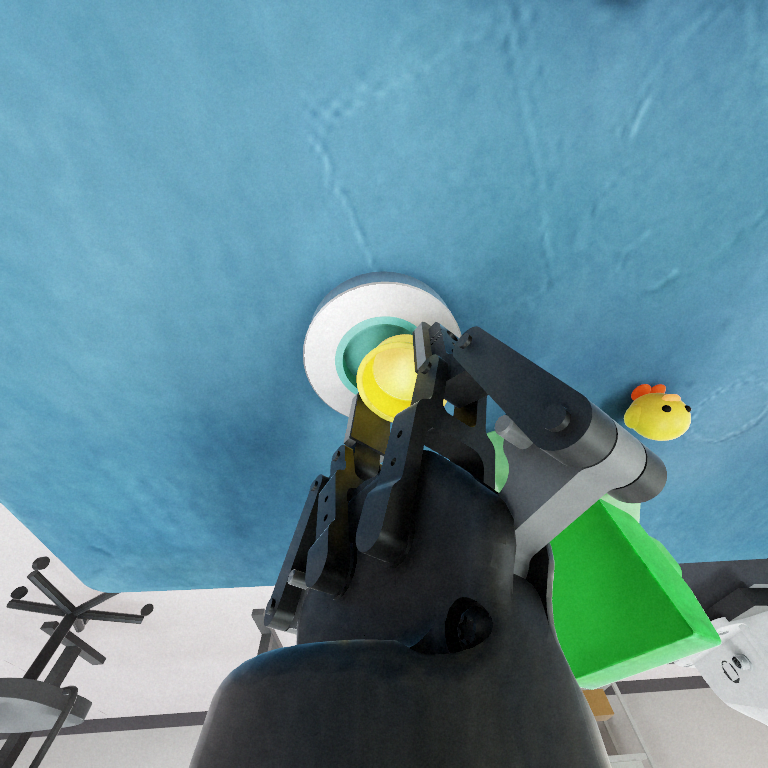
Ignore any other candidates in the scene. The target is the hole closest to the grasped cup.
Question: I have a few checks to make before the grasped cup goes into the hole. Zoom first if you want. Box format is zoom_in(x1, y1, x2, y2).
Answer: zoom_in(280, 260, 510, 490)
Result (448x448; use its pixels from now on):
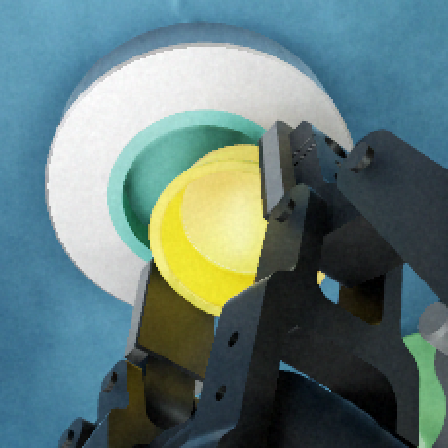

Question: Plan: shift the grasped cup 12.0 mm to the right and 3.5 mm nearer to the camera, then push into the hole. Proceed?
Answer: No. That move goes the wrong way. Tilt the grasped cup's tail end 13.9° to the right and 5.4° further from the camera, pivoting on its leading end. Shift the grasped cup 12.0 mm to the left and 3.5 mm nearer to the camera. Then slide it straight in.

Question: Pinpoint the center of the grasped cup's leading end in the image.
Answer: (247, 213)

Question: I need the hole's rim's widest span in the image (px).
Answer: 161 px

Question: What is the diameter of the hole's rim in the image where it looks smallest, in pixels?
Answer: 140 px

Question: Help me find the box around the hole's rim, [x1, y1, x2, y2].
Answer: [121, 125, 282, 265]

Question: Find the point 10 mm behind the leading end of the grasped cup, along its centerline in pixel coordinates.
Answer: (242, 230)

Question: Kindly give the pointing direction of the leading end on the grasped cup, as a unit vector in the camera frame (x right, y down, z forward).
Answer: [0.20, -0.49, 0.85]

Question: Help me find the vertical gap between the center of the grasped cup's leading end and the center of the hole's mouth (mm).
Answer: 5.4 mm

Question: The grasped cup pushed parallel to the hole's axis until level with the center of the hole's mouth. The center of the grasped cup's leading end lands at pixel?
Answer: (245, 203)

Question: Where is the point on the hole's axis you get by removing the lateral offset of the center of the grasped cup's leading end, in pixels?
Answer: (203, 209)
